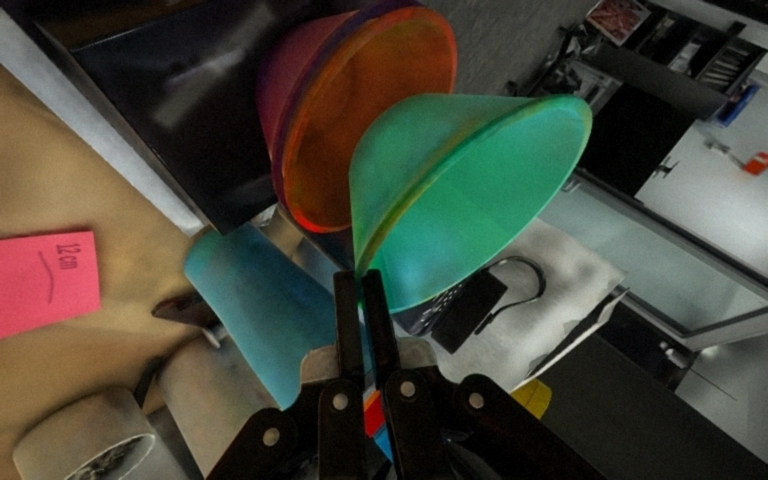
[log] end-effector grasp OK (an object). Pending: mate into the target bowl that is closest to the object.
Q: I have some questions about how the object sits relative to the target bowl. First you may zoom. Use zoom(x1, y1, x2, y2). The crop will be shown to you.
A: zoom(240, 0, 600, 360)
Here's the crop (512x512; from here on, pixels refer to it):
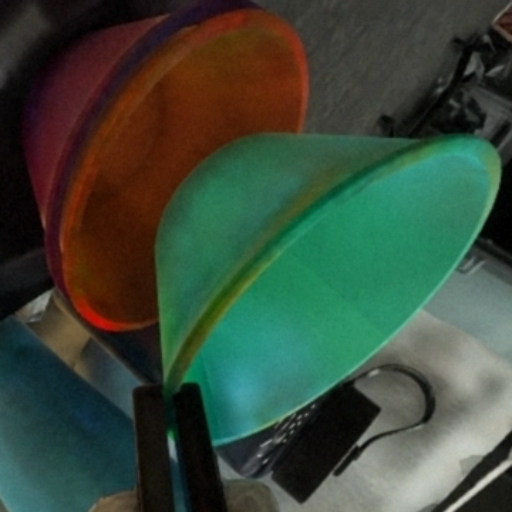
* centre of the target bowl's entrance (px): (202, 200)
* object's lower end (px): (230, 215)
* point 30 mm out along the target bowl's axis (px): (264, 244)
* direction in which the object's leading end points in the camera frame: [-0.54, -0.71, 0.45]
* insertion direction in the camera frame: [-0.72, -0.61, 0.33]
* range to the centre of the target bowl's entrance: 18.4 cm
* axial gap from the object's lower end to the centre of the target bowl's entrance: 13.3 mm
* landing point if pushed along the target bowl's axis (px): (204, 196)

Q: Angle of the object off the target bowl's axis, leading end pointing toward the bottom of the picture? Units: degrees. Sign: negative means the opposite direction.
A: -9

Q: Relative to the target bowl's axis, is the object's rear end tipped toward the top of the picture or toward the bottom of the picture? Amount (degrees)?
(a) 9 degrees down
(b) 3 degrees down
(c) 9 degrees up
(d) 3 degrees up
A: a

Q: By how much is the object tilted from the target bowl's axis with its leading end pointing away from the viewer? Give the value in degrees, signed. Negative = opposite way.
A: 11

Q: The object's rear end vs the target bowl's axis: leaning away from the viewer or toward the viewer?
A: toward

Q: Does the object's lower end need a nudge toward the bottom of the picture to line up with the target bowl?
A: yes
